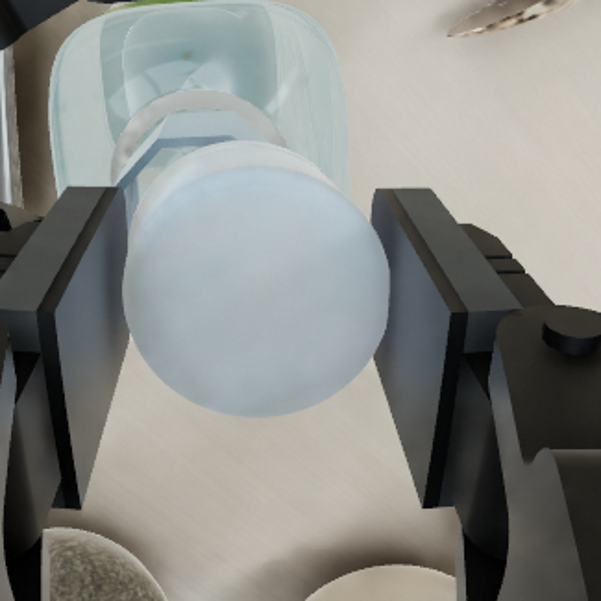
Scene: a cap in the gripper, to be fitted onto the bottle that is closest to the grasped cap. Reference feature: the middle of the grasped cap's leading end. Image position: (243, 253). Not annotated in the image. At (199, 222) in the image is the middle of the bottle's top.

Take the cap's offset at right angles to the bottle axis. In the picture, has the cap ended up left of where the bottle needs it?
No

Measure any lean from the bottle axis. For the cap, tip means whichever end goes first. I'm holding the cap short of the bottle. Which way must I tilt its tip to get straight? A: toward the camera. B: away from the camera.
A

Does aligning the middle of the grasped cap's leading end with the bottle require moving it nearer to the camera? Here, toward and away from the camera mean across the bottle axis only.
yes

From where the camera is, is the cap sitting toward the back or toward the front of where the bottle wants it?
back
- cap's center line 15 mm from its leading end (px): (243, 290)
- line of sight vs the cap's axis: 17.1°
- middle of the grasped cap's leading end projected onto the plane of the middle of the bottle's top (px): (243, 237)
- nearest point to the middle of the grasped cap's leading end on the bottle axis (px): (196, 237)
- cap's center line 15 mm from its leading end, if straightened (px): (242, 300)
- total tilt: 5.4°
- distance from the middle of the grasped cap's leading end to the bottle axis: 6.9 mm
